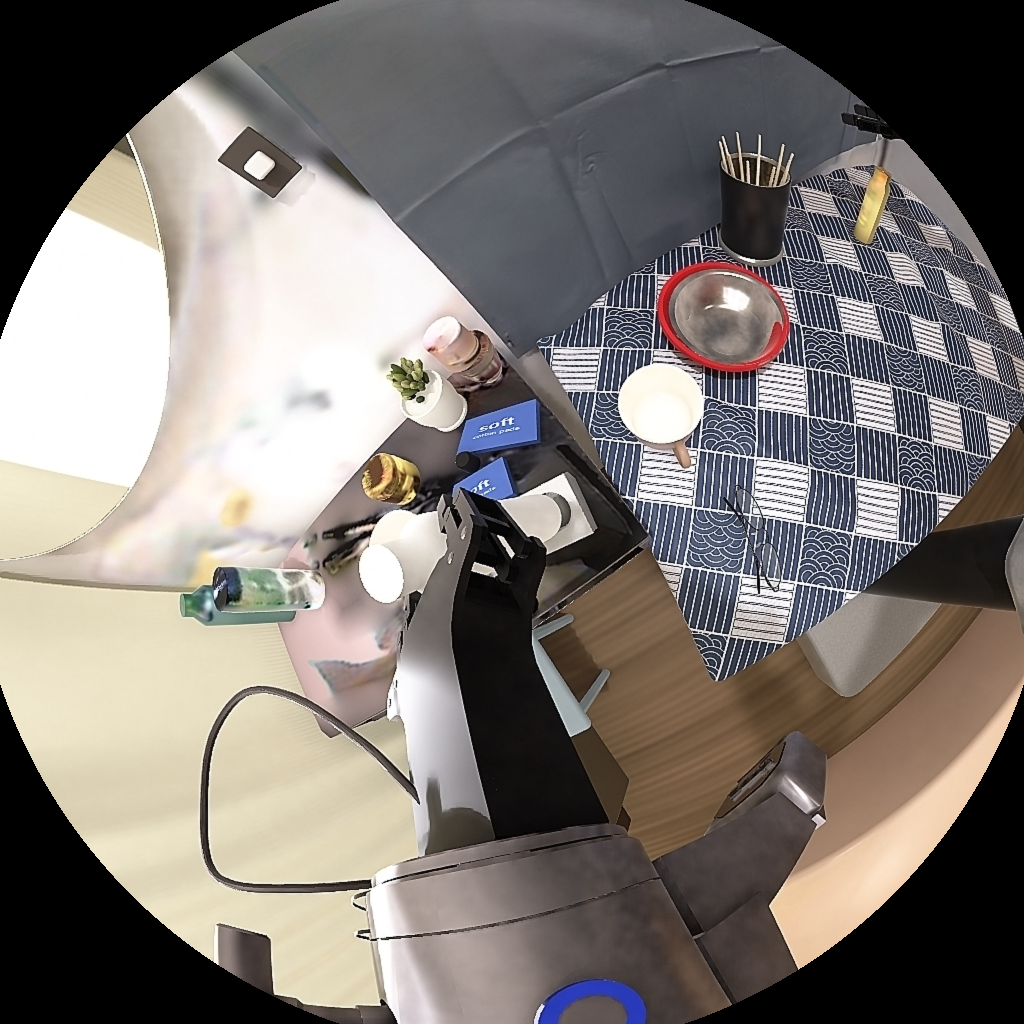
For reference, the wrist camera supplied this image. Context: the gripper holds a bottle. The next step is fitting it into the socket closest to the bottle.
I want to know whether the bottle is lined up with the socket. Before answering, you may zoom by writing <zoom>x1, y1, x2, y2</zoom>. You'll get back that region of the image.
<zoom>500, 450, 610, 560</zoom>
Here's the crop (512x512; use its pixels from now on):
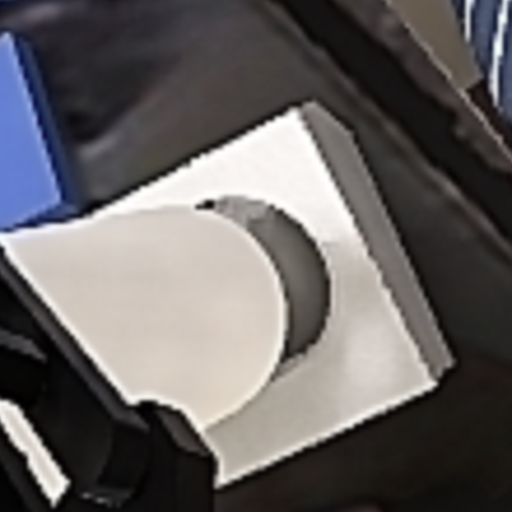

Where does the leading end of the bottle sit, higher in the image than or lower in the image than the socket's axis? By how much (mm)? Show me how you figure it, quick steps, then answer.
Leading end at (179,315), socket at (235,292)
Gap along the axis ≈ 57.9 mm
Pushed straight in, it lands at (235,269)
Its miss has a component of 23.1 px up in the image
Scale that way ≈ 4.43 px/mm
Offset = 23.1 / 4.43 = 5.2 mm
Final answer: 5.2 mm higher

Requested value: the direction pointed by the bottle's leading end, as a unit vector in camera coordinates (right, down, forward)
[0.37, -0.10, 0.92]

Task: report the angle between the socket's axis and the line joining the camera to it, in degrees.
14
